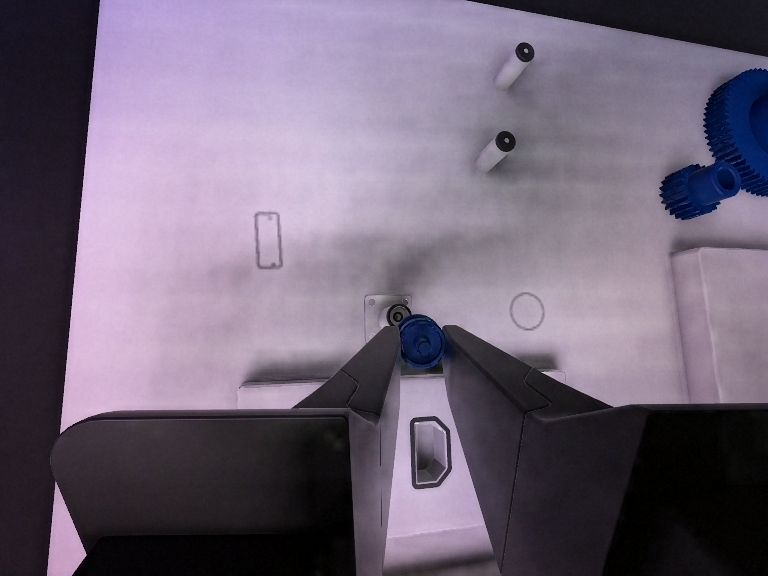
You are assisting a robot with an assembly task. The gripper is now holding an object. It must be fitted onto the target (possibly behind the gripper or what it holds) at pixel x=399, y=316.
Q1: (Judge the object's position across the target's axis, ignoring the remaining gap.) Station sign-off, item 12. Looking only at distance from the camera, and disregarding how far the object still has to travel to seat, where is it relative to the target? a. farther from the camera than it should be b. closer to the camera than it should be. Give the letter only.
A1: a
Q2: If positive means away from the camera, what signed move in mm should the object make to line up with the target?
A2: -3.6 mm
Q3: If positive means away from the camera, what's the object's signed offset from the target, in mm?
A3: +3.6 mm
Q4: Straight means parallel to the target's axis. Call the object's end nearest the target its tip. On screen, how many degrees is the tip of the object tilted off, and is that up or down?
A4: 6°, up
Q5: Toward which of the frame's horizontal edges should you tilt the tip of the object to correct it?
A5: Toward the bottom edge
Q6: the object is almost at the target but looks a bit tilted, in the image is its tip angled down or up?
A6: its tip is angled up.
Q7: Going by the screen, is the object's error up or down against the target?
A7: The error is down on the screen.
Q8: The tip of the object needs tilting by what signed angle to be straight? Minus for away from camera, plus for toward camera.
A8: +13°
